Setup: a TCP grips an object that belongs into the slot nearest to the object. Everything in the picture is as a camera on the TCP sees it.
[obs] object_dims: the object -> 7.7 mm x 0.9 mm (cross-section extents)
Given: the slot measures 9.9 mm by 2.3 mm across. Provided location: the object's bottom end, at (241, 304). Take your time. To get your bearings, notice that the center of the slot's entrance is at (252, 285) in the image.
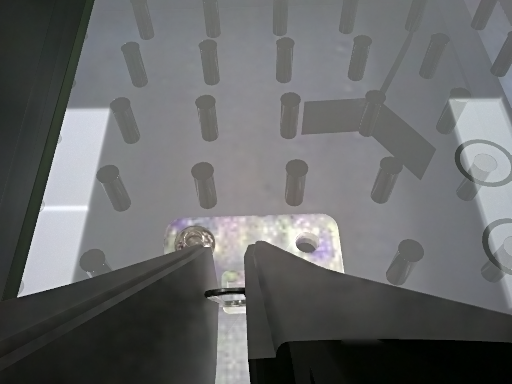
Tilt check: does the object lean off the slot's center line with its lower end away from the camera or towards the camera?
away

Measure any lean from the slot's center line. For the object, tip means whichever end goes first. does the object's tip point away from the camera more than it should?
yes

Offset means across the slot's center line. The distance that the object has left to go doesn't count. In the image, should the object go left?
No

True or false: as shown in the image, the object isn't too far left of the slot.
False

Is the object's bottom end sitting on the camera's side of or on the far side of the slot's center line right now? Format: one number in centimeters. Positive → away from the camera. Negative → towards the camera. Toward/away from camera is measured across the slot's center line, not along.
-0.40

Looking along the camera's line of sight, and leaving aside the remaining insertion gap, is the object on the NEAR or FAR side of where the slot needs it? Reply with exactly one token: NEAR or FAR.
NEAR

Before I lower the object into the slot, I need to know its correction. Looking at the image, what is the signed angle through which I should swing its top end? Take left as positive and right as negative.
-3°

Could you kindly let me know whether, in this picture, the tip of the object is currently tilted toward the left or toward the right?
The tip is tilted toward the right.
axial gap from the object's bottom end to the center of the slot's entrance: 0.07 cm
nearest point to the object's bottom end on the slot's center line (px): (252, 284)
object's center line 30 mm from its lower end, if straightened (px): (232, 229)
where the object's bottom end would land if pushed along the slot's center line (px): (241, 305)
